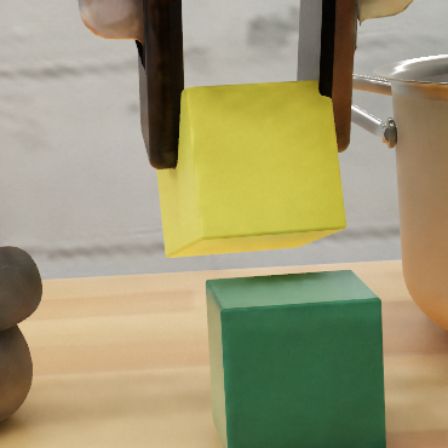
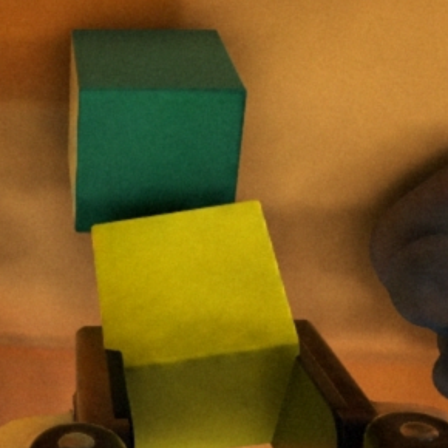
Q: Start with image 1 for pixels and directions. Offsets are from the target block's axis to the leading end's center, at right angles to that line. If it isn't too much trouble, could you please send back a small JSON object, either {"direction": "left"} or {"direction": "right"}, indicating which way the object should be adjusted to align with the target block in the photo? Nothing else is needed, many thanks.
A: {"direction": "right"}
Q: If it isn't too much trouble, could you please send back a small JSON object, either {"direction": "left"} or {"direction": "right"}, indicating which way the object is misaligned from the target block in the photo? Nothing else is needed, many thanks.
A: {"direction": "left"}
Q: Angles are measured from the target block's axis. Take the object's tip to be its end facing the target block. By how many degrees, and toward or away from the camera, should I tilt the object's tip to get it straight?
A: 16 degrees, away from the camera.
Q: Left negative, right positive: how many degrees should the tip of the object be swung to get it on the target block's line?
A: -4°
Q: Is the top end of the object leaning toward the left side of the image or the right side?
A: Left side
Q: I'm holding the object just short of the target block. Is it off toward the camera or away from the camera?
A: It's off away from the camera.
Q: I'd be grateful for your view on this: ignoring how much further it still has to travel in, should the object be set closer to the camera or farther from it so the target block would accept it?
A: closer
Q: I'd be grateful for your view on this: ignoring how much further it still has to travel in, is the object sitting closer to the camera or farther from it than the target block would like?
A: farther
